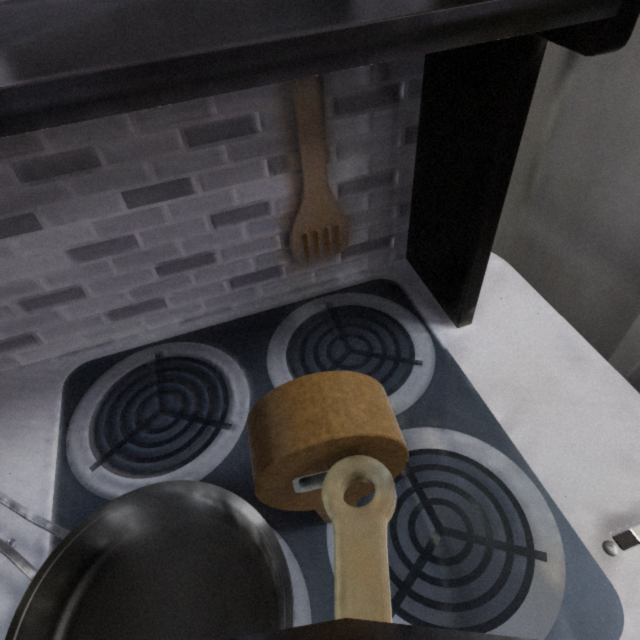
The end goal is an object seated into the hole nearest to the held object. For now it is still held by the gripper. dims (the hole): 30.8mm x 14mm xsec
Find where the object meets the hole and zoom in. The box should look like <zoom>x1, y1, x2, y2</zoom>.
<zoom>200, 330, 510, 640</zoom>
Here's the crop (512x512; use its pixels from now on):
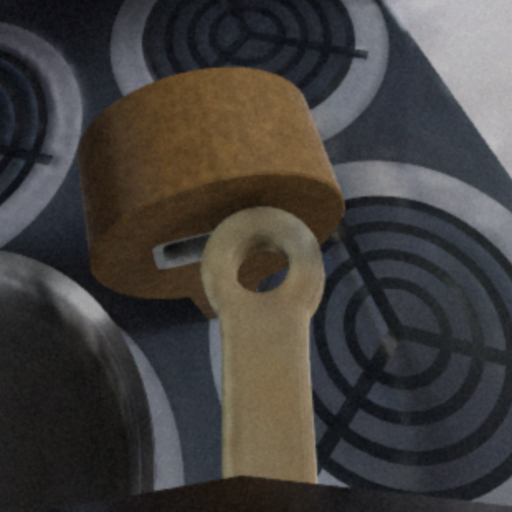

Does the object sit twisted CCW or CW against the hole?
It sits twisted 7° CCW.

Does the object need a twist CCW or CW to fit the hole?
It needs a 7° twist CW.

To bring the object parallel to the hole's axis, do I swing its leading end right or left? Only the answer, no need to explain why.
left

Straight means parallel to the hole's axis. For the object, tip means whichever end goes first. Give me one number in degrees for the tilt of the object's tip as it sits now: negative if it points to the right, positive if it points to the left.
-14°

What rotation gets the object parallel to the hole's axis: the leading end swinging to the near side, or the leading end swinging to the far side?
near side

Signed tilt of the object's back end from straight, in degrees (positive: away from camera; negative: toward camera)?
-3°

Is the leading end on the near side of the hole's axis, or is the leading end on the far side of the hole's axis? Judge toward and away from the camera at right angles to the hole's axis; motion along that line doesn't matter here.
near side
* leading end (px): (261, 213)
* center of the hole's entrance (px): (221, 242)
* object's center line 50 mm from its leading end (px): (268, 457)
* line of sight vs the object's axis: 64°
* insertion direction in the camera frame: [-0.22, -0.71, 0.67]
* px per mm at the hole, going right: 3.8
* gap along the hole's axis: 0.0044 m
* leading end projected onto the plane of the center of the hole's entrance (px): (256, 197)
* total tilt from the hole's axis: 14°
